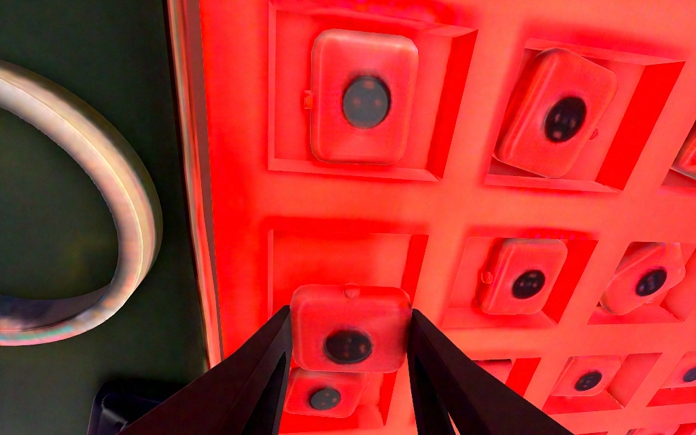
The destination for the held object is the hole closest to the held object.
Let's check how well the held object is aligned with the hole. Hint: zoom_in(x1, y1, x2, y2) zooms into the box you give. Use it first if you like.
zoom_in(270, 145, 560, 435)
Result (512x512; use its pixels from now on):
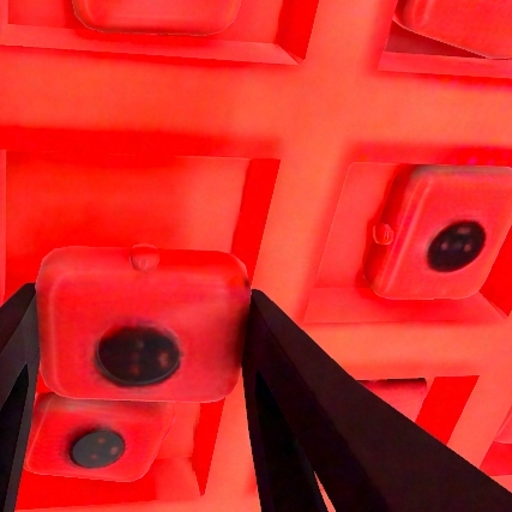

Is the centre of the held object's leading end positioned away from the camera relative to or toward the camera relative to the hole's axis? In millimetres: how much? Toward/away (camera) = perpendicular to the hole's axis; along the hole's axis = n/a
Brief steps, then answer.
Leading end at (141, 312), hole at (133, 246)
Gap along the axis ≈ 15.4 mm
Pushed straight in, it lands at (132, 265)
Its miss has a component of 17.6 px away from the camera
Scale that way ≈ 3.49 px/mm
Offset = 17.6 / 3.49 = 5.0 mm
Answer: 5.0 mm away

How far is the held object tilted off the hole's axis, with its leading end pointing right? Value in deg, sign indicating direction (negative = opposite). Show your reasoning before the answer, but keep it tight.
Leading end at (141, 312)
10 mm back along its center line: (141, 350)
If it were straight, that would be at (149, 350)
The difference has a component of 7.9 px left
At about 5.27 px/mm, that's 7.9 / 5.27 = 1.5 mm
Its rear end leans asin(1.5 / 10) = 9° that way, so its leading end points right
Answer: 9

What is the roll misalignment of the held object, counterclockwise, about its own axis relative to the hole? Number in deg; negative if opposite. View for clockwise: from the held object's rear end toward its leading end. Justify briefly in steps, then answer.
Across its leading end, its midline runs from (42, 309) to (241, 315)
Matched to the hole, that would run from (42, 303) to (239, 322)
So it's rolled about 5° counterclockwise
Answer: 5

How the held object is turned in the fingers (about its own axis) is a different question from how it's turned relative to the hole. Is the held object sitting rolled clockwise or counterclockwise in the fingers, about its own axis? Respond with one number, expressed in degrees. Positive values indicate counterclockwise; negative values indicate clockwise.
0
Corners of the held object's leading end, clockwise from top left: (38, 241), (250, 247), (232, 375), (45, 369)
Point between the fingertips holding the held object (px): (142, 310)
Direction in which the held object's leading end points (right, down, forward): [0.02, -0.41, 0.91]
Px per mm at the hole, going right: 4.4
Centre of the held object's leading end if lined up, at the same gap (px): (143, 292)
